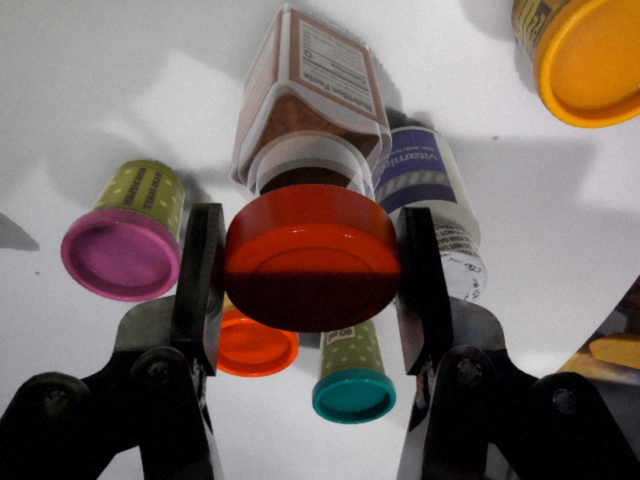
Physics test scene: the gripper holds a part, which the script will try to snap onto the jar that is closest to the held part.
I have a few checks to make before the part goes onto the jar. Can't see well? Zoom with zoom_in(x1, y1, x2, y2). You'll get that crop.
zoom_in(110, 90, 400, 380)
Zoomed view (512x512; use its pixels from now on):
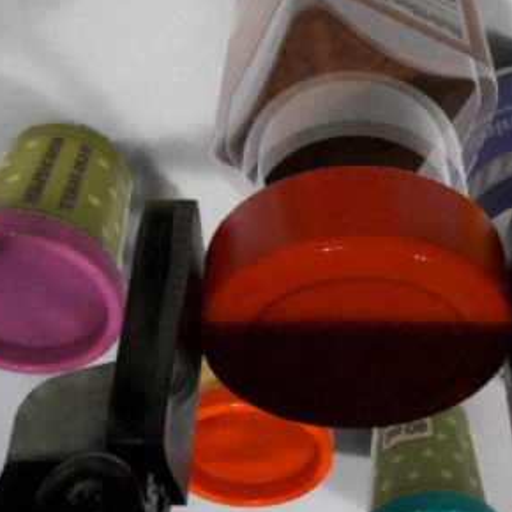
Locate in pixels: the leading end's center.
[355, 274]
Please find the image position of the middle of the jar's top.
[354, 220]
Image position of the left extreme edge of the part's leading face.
[205, 278]
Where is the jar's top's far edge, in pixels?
[356, 305]
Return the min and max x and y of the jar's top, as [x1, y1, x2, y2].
[238, 121, 469, 304]
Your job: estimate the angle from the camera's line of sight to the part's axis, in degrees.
50
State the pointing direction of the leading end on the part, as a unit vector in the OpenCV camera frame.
[-0.03, -0.75, 0.66]
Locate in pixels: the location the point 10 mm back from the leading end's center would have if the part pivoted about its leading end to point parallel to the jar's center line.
[356, 322]
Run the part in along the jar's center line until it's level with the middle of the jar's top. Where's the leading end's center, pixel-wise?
[353, 206]
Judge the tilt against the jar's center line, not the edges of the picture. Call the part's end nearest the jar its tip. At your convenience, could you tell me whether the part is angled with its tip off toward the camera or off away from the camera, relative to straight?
Toward
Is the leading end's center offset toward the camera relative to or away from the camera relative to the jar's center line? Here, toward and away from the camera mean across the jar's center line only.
Toward
